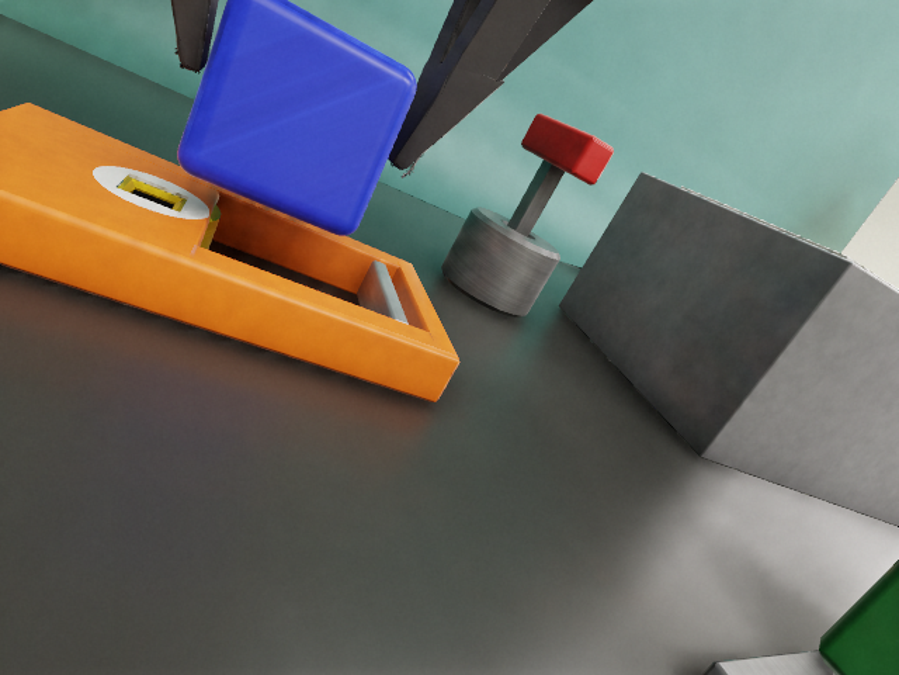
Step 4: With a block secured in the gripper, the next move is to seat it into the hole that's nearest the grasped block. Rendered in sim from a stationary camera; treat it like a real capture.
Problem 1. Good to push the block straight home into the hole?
No. Tilt the block's back end 4° toward the camera, pivoting on its leading end. Move the block 17.3 mm right and 2.9 mm toward the camera. Then push it straight in.
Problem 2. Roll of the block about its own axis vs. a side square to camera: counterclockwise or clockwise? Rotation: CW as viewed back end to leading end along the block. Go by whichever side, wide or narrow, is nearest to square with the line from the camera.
Counterclockwise
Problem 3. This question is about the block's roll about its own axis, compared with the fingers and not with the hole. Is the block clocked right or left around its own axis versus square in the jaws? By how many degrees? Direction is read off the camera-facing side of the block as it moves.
Left, 1°
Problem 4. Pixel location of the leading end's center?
(267,194)
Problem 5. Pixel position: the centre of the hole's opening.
(318,257)
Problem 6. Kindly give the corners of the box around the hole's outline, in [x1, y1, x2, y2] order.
[196, 191, 428, 331]
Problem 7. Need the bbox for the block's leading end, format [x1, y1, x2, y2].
[174, 150, 349, 243]
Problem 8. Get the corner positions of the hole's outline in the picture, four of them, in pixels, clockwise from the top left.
(218,191), (399,266), (428,331), (196,244)
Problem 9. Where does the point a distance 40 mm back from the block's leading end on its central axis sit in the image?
(328,34)
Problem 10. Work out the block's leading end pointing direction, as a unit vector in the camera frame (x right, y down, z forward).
[-0.43, 0.86, 0.26]
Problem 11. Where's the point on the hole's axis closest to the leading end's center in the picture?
(331,227)
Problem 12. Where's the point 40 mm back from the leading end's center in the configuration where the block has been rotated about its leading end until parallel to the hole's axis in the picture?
(331,34)
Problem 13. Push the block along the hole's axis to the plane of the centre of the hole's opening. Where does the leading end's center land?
(254,226)
